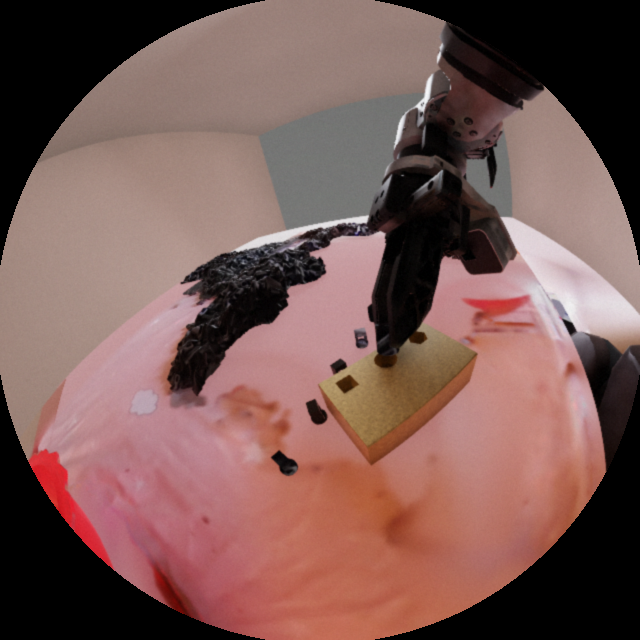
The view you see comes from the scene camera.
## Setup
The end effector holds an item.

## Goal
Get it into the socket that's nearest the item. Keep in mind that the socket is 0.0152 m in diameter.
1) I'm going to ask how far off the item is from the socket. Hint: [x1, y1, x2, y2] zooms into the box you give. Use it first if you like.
[350, 290, 450, 390]
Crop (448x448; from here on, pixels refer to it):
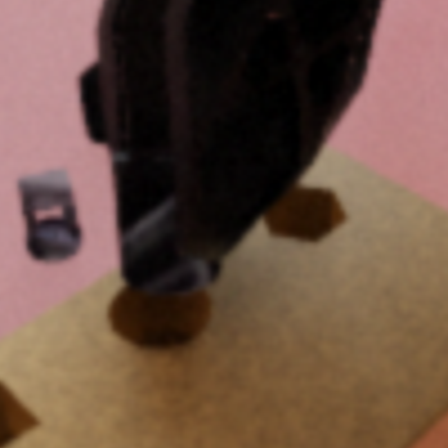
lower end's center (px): x=172, y=290
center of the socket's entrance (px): x=160, y=310
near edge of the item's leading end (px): x=174, y=303
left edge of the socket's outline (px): x=107, y=314
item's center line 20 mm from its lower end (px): x=162, y=152
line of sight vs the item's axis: 75°
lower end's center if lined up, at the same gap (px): x=159, y=297
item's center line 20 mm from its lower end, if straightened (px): x=164, y=180
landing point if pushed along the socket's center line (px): x=173, y=303

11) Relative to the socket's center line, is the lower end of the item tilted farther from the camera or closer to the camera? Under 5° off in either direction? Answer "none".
closer

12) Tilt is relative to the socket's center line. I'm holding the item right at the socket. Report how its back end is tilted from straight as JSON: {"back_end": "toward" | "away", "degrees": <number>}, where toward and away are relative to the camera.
{"back_end": "away", "degrees": 28}
